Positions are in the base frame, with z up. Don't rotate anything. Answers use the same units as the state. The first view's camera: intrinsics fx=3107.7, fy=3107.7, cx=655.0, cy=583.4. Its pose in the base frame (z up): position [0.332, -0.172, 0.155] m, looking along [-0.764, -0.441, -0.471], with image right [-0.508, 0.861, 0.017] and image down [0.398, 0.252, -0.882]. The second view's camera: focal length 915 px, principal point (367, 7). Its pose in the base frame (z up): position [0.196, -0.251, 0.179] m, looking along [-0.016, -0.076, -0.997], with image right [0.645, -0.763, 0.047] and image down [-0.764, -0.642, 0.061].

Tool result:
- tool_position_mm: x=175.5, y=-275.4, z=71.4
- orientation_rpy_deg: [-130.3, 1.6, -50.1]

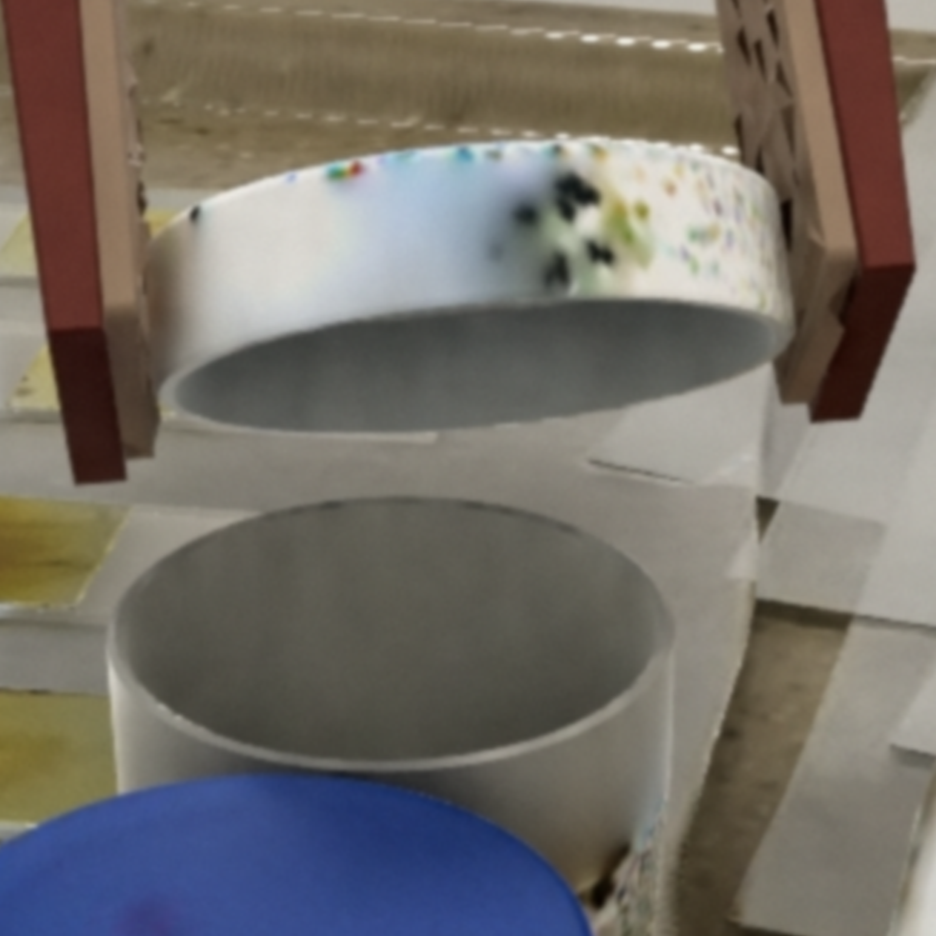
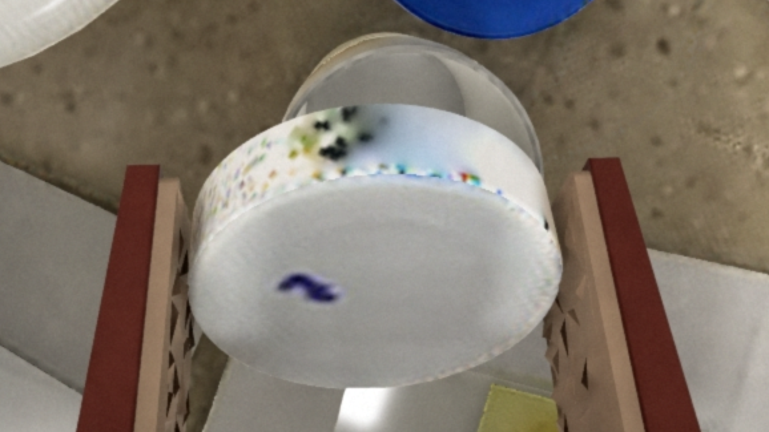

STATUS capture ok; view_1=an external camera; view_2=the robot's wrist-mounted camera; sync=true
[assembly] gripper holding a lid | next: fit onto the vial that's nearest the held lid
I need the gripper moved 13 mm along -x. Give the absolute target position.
x=162.5, y=-275.4, z=71.4
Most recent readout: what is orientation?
[-130.3, 1.6, -50.1]
